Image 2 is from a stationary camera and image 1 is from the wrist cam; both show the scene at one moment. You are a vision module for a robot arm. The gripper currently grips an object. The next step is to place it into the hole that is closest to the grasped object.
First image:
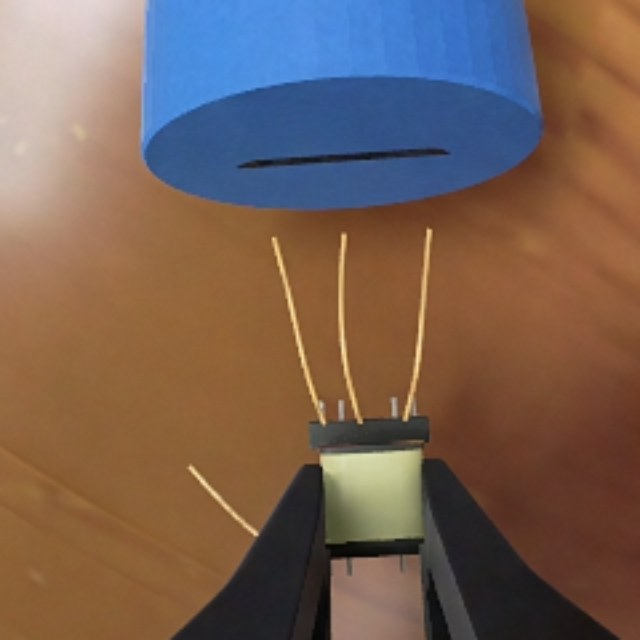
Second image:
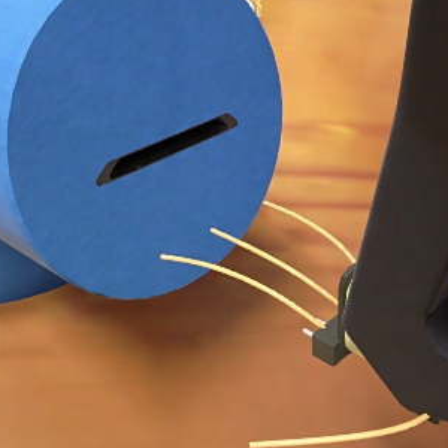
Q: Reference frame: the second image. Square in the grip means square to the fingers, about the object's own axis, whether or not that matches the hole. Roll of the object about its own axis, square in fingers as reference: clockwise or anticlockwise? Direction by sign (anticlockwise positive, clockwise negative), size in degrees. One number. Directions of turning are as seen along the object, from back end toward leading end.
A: -1

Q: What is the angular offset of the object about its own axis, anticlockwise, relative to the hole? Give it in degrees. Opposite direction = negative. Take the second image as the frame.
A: -1

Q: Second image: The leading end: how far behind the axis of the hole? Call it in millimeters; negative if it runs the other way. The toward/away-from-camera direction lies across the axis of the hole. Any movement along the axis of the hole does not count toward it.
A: 8

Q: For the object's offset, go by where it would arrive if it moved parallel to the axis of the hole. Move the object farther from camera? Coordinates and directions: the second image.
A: No

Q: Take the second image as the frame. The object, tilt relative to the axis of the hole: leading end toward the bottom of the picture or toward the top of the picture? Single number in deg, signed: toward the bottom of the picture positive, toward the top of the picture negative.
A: -1

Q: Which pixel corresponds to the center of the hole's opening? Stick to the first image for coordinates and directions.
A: (343, 157)

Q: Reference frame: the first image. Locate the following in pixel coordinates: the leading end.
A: (351, 232)

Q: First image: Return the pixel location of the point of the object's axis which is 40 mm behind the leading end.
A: (367, 519)

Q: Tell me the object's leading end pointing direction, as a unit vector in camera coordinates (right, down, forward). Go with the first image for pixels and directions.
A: [-0.05, -0.97, 0.24]

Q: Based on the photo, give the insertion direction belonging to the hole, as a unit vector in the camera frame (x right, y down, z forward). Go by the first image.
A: [-0.06, -0.97, 0.25]

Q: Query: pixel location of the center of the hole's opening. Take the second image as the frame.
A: (172, 145)

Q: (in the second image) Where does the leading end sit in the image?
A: (216, 226)

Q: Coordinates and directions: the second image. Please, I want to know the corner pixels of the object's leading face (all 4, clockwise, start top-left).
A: (162, 252), (263, 199), (263, 204), (163, 257)

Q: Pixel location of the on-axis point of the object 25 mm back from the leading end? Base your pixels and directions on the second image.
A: (339, 284)

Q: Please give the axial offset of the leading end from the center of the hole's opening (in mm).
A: 7 mm

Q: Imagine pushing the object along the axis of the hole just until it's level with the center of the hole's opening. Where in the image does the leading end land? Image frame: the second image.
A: (187, 213)

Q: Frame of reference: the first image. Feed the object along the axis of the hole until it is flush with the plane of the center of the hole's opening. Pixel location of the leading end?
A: (348, 184)
